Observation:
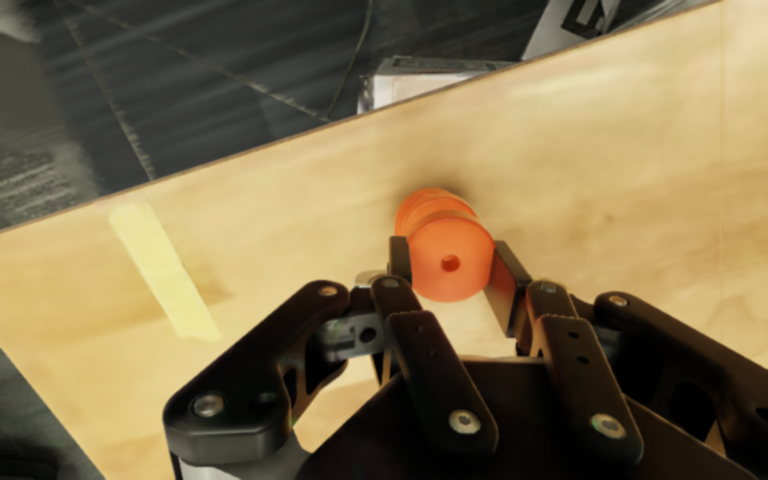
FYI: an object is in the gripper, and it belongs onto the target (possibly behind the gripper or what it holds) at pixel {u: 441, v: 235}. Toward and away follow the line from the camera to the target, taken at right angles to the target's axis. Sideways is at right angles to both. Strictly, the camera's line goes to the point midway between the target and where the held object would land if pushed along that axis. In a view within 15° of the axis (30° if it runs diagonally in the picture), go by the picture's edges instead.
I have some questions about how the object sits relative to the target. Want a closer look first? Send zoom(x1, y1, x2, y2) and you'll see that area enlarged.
zoom(340, 160, 520, 340)
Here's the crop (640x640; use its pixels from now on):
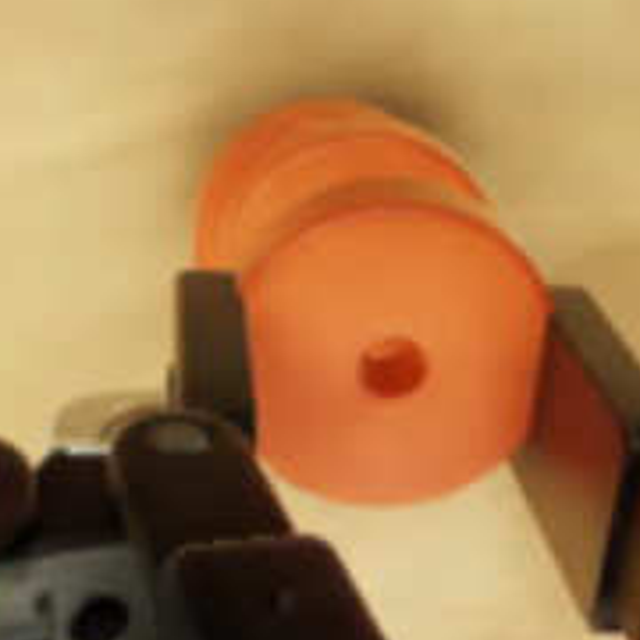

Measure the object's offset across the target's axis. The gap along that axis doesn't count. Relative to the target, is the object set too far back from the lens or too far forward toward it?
Too far forward toward the lens, 4.6 mm.

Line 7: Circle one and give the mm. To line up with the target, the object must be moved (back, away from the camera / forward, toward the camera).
Back, away from the camera, 4.6 mm

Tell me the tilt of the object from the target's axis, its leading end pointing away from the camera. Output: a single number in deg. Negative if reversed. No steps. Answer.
-0.5

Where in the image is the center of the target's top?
(362, 268)

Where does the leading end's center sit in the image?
(377, 325)

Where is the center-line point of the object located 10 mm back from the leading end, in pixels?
(390, 364)

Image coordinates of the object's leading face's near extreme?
(326, 183)

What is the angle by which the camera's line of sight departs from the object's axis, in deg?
26.0

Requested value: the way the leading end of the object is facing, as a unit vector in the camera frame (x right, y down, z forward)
[0.00, -0.39, 0.92]

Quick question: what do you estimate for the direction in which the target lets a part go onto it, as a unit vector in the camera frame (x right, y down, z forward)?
[-0.01, -0.38, 0.92]

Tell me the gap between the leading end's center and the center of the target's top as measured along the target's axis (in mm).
27.6

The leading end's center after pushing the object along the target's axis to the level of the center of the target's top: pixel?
(347, 240)

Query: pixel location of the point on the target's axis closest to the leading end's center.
(394, 357)

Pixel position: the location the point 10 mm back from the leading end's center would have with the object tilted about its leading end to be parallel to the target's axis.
(390, 363)

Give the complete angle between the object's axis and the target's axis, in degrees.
0.7
